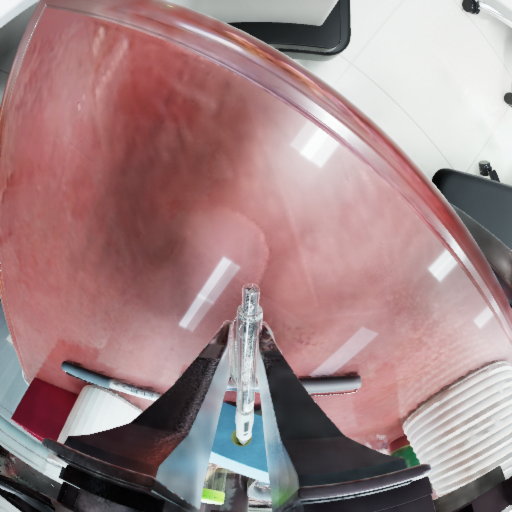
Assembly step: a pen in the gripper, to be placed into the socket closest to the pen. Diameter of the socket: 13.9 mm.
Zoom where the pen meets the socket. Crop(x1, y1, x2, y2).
crop(200, 410, 300, 510)
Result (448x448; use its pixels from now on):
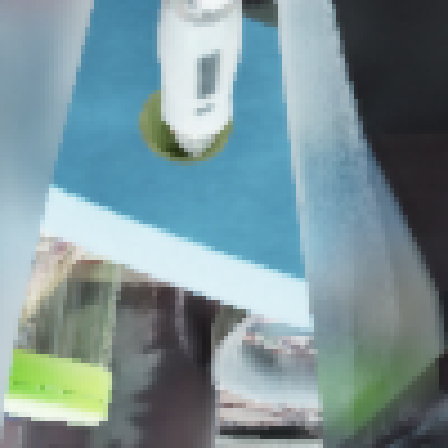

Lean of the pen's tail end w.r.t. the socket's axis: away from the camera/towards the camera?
away

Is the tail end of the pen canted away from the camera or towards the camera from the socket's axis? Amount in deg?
away, 4°

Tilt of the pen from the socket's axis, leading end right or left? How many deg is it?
right, 1°

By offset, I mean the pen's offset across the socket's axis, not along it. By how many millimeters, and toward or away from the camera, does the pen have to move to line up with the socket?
7 mm away from the camera.

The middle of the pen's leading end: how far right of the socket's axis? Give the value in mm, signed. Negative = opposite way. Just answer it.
2

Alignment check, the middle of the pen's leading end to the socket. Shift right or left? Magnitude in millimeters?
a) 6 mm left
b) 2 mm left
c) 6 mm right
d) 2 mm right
b
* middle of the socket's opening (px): (185, 122)
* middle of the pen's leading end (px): (194, 147)
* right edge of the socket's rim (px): (225, 125)
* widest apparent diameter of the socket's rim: 80 px
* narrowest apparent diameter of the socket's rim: 69 px
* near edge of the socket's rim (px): (182, 157)
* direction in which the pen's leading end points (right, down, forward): [-0.05, 0.90, 0.44]

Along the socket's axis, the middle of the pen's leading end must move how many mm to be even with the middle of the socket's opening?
Can't tell exactly at this size: roughly 0 to 18 mm. A closer look would settle it.
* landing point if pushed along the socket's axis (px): (193, 158)
